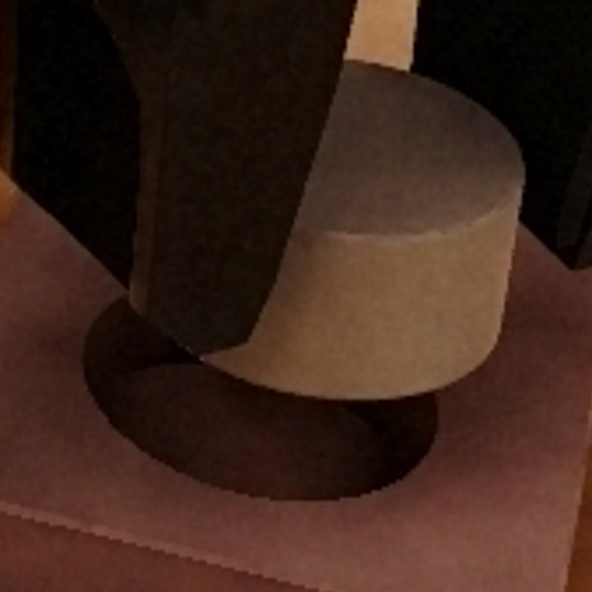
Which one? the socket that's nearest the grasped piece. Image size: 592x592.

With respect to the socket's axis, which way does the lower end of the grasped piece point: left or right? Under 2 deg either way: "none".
right

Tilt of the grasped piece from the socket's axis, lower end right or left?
right

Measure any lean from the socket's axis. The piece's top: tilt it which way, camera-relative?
Toward the camera.

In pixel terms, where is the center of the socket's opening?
[260, 386]

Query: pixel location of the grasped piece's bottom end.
[321, 308]

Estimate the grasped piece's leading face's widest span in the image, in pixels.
356 px

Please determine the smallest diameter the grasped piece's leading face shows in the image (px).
181 px

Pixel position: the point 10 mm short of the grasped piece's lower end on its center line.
[339, 195]

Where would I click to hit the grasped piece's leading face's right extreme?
[498, 340]

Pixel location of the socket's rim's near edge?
[232, 491]

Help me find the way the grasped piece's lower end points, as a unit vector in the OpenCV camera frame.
[-0.14, 0.86, 0.49]

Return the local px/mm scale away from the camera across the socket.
7.8

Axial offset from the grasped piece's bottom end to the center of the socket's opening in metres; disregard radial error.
0.0083 m

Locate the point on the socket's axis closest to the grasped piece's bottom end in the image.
[283, 300]

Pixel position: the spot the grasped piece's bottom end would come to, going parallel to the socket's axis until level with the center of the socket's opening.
[299, 395]

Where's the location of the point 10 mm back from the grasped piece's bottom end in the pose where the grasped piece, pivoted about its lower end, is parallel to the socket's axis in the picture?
[349, 203]
